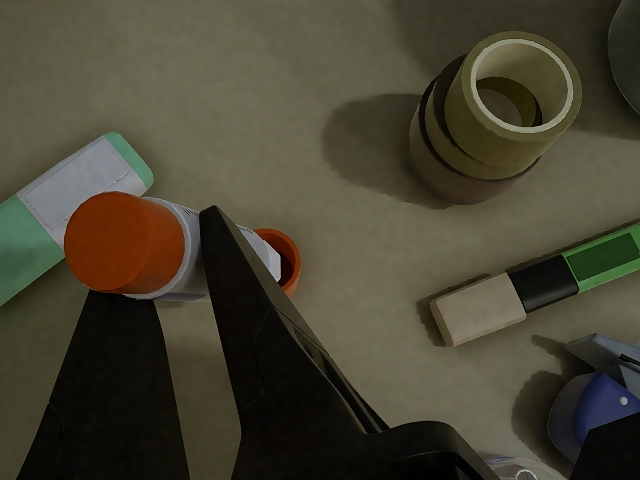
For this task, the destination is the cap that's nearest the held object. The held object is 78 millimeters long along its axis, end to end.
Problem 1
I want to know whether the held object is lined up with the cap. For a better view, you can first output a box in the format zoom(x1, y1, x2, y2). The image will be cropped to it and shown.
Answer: zoom(140, 140, 350, 350)
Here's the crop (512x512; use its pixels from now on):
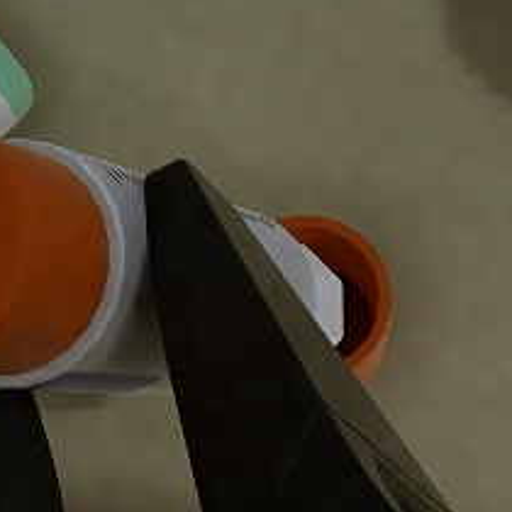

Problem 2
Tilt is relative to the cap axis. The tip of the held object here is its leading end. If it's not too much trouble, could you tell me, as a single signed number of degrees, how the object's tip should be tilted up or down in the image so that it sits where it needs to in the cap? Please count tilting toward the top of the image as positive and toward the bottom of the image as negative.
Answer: -10°

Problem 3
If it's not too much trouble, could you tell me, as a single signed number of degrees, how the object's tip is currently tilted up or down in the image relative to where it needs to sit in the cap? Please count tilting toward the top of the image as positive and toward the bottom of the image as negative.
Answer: +10°

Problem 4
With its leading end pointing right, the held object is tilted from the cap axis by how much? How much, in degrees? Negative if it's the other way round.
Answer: +18

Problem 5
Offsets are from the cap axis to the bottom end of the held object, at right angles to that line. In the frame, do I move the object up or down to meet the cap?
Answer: up

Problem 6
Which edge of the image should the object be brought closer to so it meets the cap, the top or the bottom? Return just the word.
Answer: top

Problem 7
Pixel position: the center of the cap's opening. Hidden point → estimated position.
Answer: [305, 298]

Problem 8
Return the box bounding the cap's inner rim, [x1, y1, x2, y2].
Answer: [230, 227, 378, 370]

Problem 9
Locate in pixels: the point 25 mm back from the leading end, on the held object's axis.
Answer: [197, 297]

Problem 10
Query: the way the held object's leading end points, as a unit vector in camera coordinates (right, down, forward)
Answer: [0.25, 0.10, 0.96]

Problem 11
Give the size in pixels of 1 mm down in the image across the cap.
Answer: 7.9

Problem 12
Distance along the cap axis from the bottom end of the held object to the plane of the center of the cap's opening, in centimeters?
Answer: Unclear when looking along the axis: probably 0.00 to 1.90 cm. A look from the side would help.

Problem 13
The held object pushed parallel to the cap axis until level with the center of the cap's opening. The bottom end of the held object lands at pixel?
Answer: [280, 323]

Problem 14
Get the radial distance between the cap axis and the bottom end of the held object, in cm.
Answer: 0.44
